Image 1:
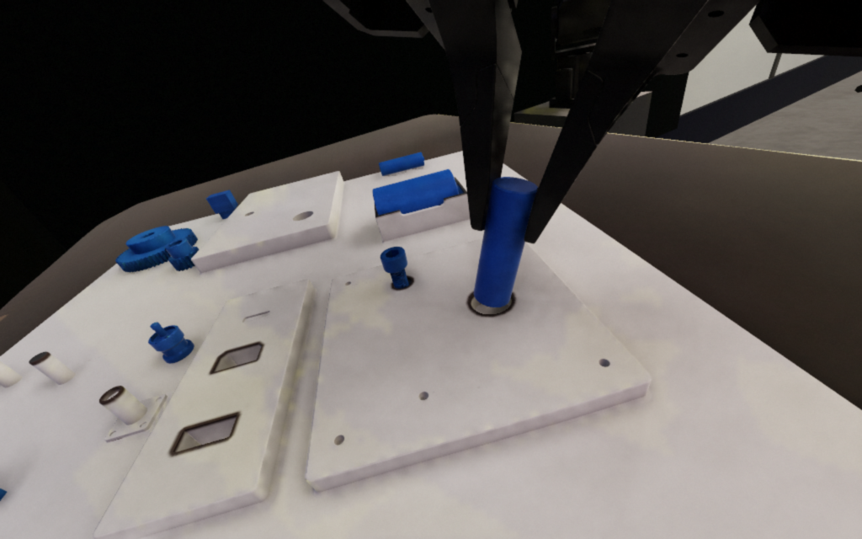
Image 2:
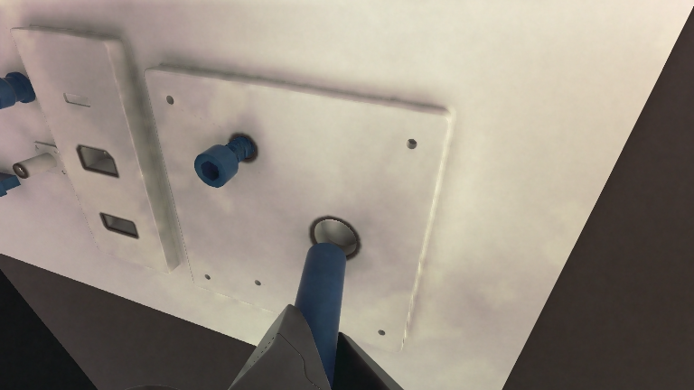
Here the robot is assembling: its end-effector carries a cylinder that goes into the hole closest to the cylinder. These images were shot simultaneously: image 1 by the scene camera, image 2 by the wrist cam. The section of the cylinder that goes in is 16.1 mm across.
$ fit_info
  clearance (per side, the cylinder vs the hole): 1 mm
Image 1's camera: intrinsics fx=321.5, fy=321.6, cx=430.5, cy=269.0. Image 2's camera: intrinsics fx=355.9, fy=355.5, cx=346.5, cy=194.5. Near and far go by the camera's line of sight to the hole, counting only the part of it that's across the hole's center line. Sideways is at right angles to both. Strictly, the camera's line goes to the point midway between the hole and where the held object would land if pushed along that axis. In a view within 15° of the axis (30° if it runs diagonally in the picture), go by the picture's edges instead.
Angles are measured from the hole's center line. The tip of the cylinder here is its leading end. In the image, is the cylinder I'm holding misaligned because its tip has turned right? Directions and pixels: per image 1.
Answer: No

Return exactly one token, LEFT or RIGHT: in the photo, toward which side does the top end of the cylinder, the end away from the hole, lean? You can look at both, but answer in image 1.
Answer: RIGHT

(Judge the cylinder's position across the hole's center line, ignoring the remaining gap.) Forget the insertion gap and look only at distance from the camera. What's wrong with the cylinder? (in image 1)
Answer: Too close to the camera.

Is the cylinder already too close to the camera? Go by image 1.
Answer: Yes

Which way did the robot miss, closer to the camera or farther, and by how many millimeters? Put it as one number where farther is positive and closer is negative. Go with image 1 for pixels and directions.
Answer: -4.6 mm
